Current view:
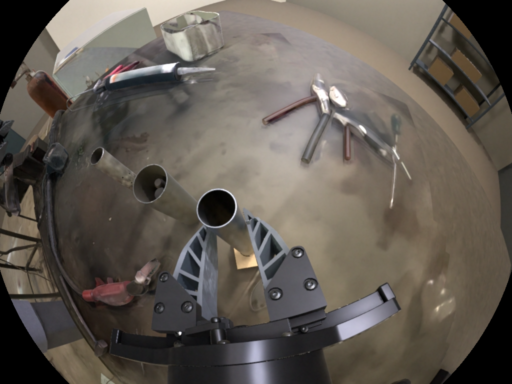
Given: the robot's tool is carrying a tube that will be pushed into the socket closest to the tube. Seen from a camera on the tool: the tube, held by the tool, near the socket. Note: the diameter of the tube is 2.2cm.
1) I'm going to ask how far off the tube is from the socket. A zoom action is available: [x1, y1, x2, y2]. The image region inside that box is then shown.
[200, 210, 300, 310]
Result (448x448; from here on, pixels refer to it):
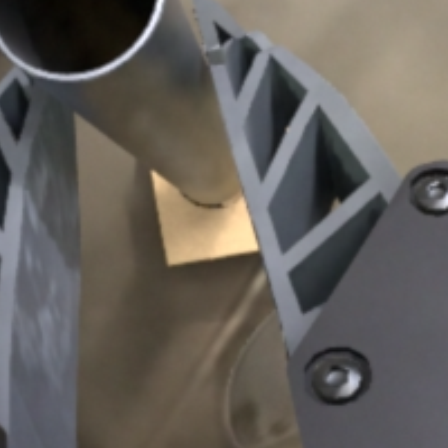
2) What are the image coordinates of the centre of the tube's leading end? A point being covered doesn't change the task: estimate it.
(211, 168)
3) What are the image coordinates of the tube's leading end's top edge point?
(212, 131)
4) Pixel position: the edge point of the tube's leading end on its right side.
(248, 167)
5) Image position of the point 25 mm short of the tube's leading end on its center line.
(201, 156)
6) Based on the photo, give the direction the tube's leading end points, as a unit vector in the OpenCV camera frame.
[0.06, 0.42, 0.91]
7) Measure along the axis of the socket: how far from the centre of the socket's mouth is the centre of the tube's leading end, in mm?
Unclear when looking along the axis: about 0 to 24 mm. A look from the side would settle it.
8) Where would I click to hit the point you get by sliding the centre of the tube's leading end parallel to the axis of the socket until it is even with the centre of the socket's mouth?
(212, 168)
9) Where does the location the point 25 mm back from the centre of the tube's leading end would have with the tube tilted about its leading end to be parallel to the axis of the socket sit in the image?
(207, 166)
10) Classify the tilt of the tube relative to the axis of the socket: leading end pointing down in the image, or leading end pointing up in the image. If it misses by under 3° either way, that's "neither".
Down
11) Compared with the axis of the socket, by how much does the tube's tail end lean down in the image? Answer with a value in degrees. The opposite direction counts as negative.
-6
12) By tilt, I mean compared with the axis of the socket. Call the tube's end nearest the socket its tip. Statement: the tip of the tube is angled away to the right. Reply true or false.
true
